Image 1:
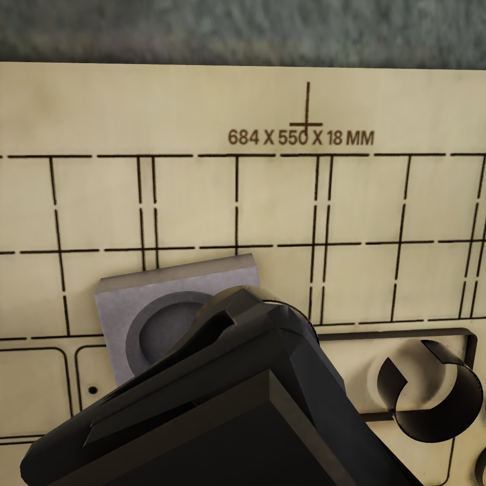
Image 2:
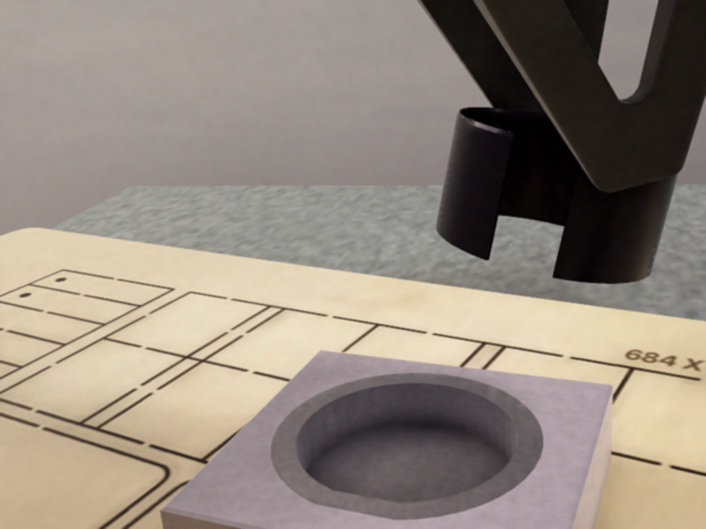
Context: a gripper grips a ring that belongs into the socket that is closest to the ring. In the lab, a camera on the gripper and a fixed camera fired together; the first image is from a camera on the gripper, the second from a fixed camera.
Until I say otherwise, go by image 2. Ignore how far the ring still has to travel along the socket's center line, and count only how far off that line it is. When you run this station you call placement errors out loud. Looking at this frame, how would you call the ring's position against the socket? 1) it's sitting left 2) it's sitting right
2

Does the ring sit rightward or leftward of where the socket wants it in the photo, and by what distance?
Rightward, 29 mm

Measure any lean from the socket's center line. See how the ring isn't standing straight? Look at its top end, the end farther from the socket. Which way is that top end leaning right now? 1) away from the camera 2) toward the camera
1

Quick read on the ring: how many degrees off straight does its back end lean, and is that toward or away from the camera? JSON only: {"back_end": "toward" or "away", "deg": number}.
{"back_end": "away", "deg": 3}

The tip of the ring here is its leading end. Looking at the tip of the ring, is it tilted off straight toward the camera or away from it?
Toward

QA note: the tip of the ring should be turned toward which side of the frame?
Right

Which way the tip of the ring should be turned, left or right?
It should be turned to the right.

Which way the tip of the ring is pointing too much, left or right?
It points too much to the left.

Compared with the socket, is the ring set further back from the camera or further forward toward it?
Further back
